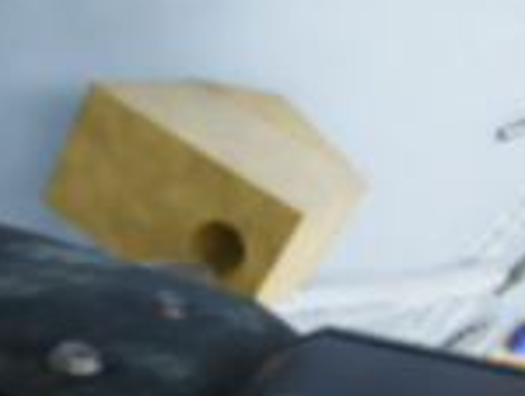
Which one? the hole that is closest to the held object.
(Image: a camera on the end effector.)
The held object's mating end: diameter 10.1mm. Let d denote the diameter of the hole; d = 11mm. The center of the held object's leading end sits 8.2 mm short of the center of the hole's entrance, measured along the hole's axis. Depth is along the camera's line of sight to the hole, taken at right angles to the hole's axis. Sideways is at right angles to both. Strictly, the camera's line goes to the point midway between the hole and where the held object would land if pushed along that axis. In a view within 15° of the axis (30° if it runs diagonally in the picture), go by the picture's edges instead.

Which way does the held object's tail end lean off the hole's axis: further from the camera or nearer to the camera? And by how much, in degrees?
Unclear from this view: probably between 7° nearer and 26° further. I'd look again from closer, or from another side.
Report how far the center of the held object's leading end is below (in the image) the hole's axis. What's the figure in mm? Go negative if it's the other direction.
3
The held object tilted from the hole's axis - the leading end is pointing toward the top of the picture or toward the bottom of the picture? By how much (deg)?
Can't tell exactly from this view: somewhere between 11° up and 20° down. I'd look again from closer, or from another side.
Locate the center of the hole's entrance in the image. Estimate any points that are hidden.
[216, 250]
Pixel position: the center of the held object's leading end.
[203, 277]
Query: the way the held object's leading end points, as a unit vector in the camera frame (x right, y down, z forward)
[0.68, -0.06, 0.74]
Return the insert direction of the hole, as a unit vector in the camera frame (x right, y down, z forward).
[0.53, -0.21, 0.82]
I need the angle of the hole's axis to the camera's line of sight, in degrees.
26
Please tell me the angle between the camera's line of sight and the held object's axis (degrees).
35
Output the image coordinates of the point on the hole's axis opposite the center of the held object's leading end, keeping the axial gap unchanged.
[198, 259]
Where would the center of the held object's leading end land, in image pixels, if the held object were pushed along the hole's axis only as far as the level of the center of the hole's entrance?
[221, 267]
